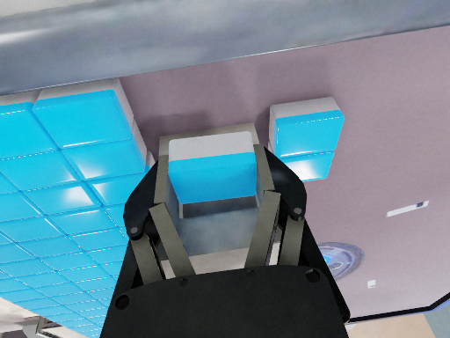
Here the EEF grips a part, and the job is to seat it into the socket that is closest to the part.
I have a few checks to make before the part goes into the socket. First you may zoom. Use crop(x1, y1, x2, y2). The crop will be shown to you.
crop(150, 120, 280, 250)
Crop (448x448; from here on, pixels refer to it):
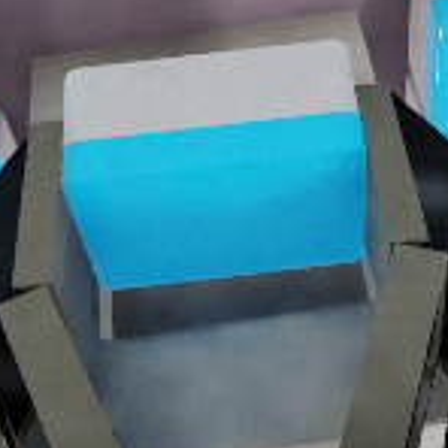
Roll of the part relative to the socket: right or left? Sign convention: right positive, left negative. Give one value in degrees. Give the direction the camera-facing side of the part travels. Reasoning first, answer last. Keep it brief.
Across its leading end, its midline runs from (102, 236) to (352, 208)
Matched to the socket, that would run from (102, 239) to (352, 204)
So it's rolled about 2° left
Answer: -2
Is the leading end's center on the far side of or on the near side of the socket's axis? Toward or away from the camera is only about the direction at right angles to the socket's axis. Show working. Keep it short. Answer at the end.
Leading end at (227, 222), socket at (231, 260)
Gap along the axis ≈ 2.3 mm
Pushed straight in, it lands at (229, 229)
Its miss has a component of 31.5 px to the far side
Scale that way ≈ 3.98 px/mm
Offset = 31.5 / 3.98 = 7.9 mm
Answer: far side
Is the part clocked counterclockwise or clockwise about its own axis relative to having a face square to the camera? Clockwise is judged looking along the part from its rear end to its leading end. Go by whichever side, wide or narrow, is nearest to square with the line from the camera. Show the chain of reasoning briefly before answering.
Across its leading end, its midline runs from (102, 236) to (352, 208)
Square to the camera, that would run from (102, 243) to (351, 201)
So it's rolled about 4° clockwise
Answer: clockwise
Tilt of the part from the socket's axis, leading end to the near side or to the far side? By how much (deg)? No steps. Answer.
far side, 4 degrees
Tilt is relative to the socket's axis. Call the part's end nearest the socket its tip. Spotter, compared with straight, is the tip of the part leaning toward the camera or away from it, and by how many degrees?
Away from the camera, 4°
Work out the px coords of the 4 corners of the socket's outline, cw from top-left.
(98, 224), (351, 186), (378, 301), (99, 343)
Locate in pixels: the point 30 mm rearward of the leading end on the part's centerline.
(212, 128)
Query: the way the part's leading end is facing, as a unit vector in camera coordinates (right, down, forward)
[0.07, 0.60, 0.80]
